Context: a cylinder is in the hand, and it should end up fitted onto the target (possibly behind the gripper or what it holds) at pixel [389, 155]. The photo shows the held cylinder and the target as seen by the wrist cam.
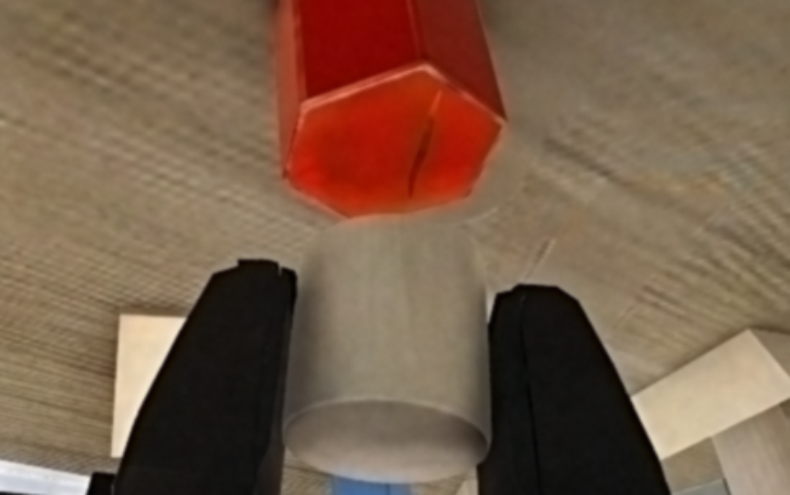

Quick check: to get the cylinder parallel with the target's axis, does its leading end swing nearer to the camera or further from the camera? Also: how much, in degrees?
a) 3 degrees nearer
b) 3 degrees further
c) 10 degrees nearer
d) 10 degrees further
a
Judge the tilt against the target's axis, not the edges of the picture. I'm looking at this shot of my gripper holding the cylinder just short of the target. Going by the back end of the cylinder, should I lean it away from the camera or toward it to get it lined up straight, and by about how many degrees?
Away from the camera, 3°
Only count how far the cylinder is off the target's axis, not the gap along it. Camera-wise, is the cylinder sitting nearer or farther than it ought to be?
nearer
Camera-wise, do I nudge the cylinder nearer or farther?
farther
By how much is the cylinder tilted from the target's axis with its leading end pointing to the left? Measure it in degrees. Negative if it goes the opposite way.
-8
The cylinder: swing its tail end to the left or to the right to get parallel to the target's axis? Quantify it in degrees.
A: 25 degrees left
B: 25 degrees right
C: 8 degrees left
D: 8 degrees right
D
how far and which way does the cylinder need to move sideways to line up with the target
2 mm right
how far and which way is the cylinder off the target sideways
2 mm left
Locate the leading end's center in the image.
(390, 269)
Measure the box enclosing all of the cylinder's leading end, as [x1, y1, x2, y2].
[299, 212, 485, 317]
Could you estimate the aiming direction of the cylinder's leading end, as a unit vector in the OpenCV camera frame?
[0.12, -0.82, 0.56]
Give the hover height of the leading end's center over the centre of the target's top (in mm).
25 mm
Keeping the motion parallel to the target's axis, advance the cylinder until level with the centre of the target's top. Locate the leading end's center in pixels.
(374, 150)
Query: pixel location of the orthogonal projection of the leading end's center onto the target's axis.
(407, 274)
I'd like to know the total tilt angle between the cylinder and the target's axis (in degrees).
9 degrees
